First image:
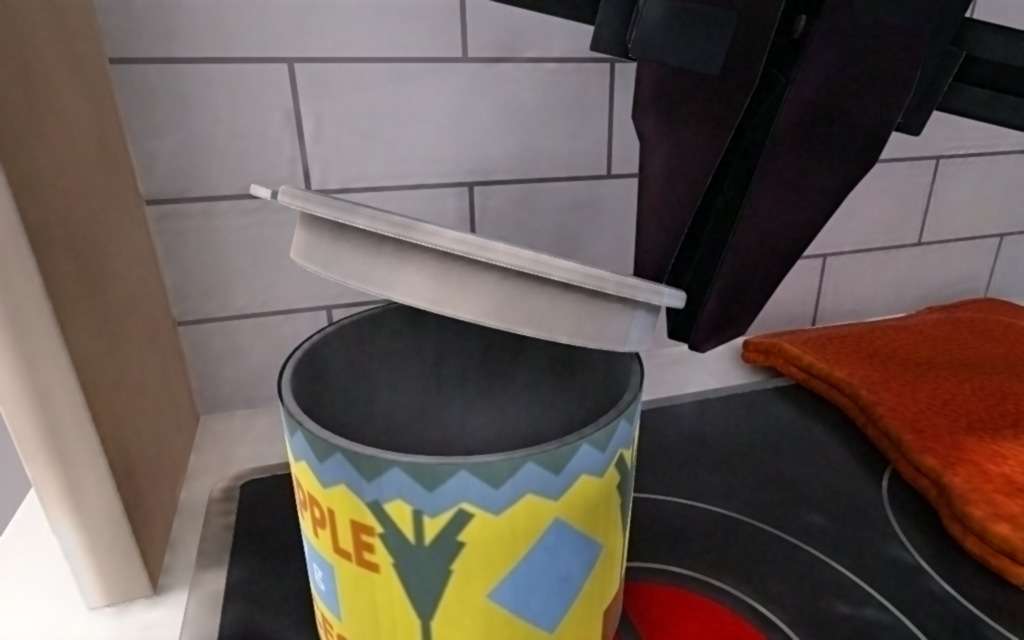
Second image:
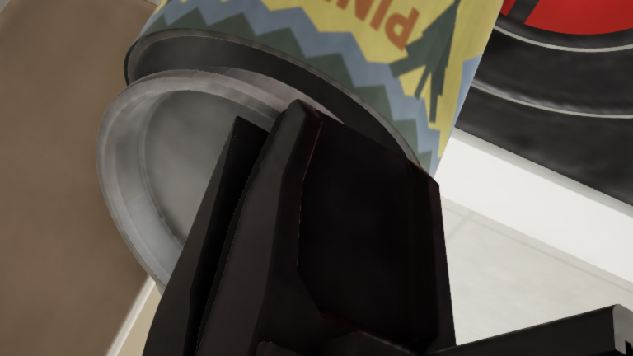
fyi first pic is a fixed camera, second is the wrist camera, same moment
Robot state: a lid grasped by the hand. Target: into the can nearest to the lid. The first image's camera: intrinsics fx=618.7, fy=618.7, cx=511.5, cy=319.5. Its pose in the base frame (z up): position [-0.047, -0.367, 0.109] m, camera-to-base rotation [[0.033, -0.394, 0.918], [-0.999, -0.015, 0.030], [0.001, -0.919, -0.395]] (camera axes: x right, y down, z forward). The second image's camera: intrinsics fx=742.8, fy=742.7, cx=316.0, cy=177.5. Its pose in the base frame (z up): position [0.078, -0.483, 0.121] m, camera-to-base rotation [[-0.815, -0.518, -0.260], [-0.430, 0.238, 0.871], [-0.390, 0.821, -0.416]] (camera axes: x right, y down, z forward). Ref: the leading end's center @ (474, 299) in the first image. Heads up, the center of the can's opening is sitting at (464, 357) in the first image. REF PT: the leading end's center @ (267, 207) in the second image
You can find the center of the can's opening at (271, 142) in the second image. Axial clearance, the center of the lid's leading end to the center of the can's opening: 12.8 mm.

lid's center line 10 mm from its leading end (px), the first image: (489, 239)
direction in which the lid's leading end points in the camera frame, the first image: [-0.26, 0.96, 0.11]
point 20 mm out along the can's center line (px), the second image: (225, 230)
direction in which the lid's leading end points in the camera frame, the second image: [0.49, -0.55, 0.67]
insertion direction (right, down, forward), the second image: [0.39, -0.82, 0.42]
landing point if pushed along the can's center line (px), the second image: (295, 151)
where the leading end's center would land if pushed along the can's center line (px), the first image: (475, 369)

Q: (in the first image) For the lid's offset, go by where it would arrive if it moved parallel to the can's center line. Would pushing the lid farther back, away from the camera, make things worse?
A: No

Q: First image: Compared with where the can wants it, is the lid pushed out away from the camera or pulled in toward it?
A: Pulled in

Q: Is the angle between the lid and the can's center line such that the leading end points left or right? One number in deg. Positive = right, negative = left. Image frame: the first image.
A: -15.9

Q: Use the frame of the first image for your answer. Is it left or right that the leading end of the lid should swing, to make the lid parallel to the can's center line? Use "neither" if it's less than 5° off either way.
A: right

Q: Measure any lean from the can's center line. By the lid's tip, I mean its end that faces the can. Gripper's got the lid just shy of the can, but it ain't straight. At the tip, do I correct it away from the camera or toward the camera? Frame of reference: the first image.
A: Away
